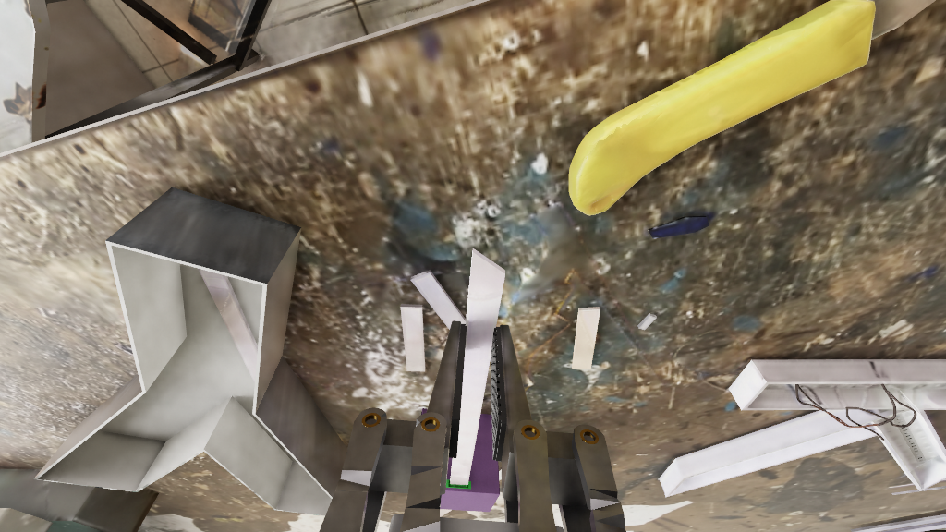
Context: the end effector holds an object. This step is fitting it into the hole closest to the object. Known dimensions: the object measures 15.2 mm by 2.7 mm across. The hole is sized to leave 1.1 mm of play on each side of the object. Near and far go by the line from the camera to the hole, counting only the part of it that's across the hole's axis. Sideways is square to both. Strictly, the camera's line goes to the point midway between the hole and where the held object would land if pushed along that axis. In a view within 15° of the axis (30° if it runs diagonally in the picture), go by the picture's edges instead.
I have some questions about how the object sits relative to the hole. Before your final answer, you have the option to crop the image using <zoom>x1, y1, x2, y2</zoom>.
<zoom>390, 420, 490, 520</zoom>
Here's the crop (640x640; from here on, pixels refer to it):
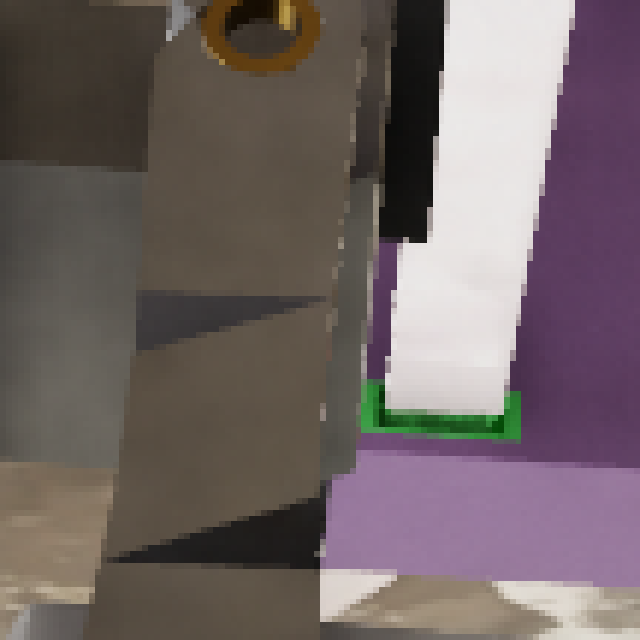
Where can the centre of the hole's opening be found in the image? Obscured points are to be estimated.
(441, 411)
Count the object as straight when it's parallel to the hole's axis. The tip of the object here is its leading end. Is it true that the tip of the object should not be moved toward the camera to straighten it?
No
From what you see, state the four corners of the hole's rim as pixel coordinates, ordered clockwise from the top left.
(377, 387), (505, 396), (505, 435), (375, 426)
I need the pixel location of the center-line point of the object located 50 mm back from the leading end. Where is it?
(466, 238)
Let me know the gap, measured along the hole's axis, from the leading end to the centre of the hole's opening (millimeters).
2.1 mm
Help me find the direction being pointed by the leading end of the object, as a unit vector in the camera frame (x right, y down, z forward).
[-0.08, 0.76, 0.65]
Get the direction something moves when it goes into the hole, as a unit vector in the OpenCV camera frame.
[-0.18, 0.76, 0.63]
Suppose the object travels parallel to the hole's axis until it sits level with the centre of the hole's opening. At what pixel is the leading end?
(441, 407)
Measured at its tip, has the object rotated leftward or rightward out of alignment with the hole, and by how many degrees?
Rightward, 5°
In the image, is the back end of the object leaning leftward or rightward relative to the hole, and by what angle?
Leftward, 5°
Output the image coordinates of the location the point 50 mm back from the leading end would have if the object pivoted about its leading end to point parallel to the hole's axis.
(510, 234)
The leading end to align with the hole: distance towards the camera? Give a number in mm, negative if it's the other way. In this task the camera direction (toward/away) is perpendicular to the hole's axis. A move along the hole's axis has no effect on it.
0.5
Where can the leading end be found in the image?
(443, 401)
